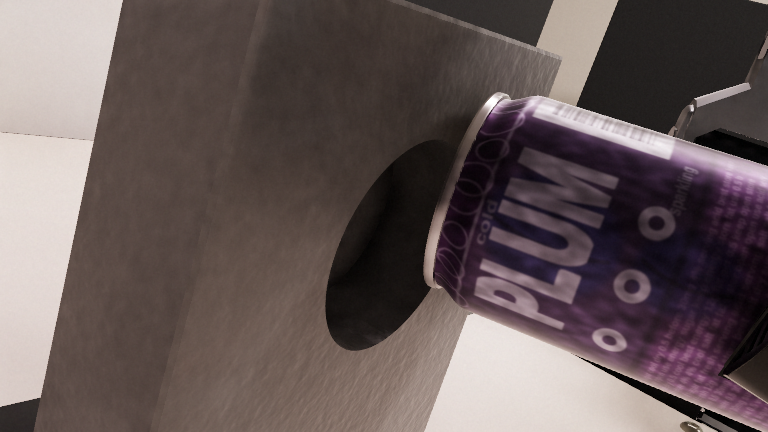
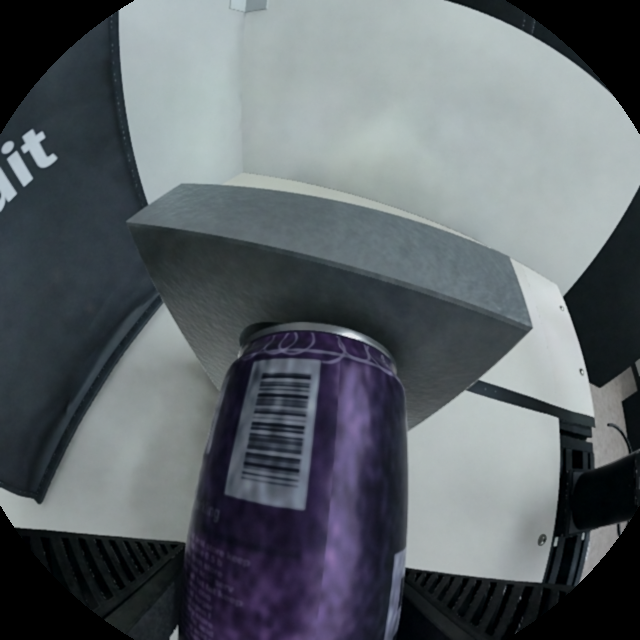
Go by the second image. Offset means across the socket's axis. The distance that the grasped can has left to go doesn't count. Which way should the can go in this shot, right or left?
It should go left.

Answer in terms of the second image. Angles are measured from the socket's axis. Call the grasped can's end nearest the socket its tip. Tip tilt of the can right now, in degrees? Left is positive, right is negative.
+13°

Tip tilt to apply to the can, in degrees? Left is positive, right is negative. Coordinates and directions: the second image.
-13°

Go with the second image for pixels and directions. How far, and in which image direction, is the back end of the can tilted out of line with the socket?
13° to the right

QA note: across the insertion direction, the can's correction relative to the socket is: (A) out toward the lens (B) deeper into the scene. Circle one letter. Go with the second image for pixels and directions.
B

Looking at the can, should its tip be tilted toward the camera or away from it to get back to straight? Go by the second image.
toward

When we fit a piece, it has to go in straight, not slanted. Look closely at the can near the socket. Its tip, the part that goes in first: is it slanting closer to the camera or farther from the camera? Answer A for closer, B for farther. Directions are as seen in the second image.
B

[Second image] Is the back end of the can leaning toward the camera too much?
Yes
